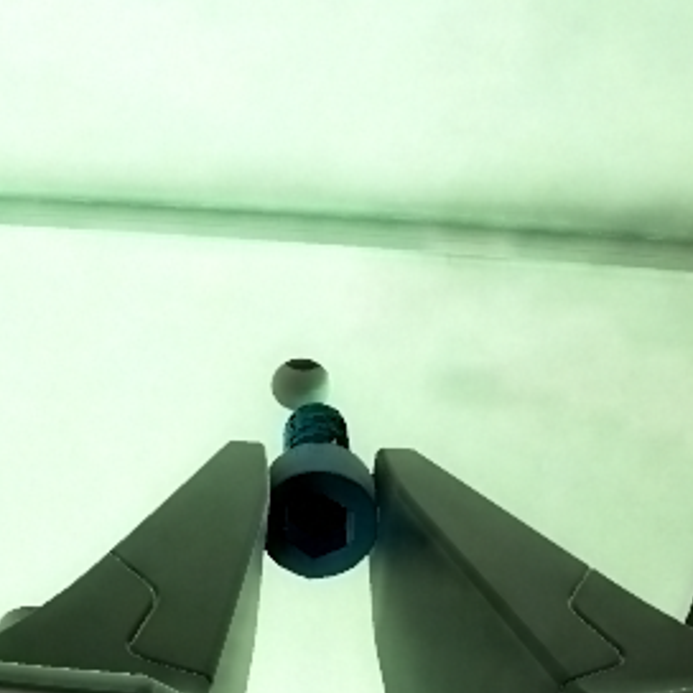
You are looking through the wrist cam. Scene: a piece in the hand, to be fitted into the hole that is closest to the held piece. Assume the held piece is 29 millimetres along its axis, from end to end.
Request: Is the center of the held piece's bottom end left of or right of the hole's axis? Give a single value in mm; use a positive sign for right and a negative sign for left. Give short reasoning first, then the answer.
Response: Leading end at (315, 430), hole at (301, 385)
Gap along the axis ≈ 21.2 mm
Pushed straight in, it lands at (317, 359)
Its miss has a component of 15.0 px right
Scale that way ≈ 6.63 px/mm
Offset = 15.0 / 6.63 = 2.3 mm
So: 2.3

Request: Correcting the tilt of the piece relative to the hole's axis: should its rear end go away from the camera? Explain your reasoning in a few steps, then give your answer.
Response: Leading end at (315, 430)
20 mm back along its center line: (315, 496)
If it were straight, that would be at (312, 519)
The difference has a component of 22.1 px towards the camera
At about 7.31 px/mm, that's 22.1 / 7.31 = 3.0 mm
Its rear end leans asin(3.0 / 20) = 9° that way, so its leading end points away from the camera
So: Yes

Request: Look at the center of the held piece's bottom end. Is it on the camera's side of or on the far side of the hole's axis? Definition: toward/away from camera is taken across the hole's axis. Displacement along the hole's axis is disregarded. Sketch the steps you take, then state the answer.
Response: Leading end at (315, 430), hole at (301, 385)
Gap along the axis ≈ 21.2 mm
Pushed straight in, it lands at (317, 359)
Its miss has a component of 27.1 px towards the camera
Scale that way ≈ 5.94 px/mm
Offset = 27.1 / 5.94 = 4.6 mm
So: Camera's side
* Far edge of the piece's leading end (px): (314, 460)
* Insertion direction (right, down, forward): [0.15, -0.38, 0.91]
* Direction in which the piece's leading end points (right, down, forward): [0.14, -0.23, 0.96]
